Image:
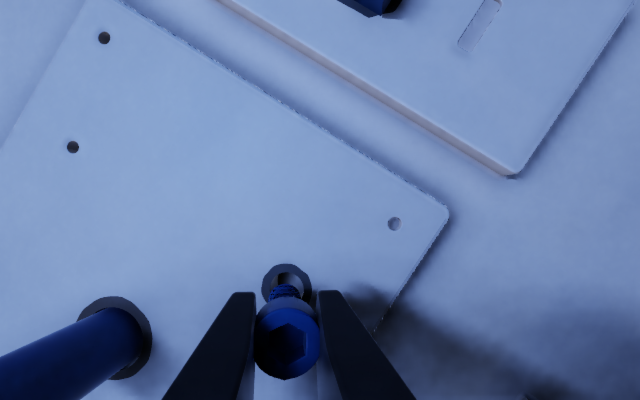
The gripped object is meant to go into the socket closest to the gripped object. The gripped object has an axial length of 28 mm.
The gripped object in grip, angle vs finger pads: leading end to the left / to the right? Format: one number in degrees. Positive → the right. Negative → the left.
0.0
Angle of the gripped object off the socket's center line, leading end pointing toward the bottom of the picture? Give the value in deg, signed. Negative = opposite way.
0.3
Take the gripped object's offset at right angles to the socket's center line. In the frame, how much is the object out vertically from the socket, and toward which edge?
2 mm, toward the bottom edge
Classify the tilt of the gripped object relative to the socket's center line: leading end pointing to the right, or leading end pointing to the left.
left
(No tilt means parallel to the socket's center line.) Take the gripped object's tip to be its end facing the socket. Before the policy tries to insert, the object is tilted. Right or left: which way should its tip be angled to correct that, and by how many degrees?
Right, 11.4 degrees
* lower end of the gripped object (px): (284, 299)
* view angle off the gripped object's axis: 15.5 deg
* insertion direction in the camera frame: [0.09, -0.01, 1.00]
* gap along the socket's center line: 1 mm
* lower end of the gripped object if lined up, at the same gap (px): (285, 291)
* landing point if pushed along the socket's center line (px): (285, 297)
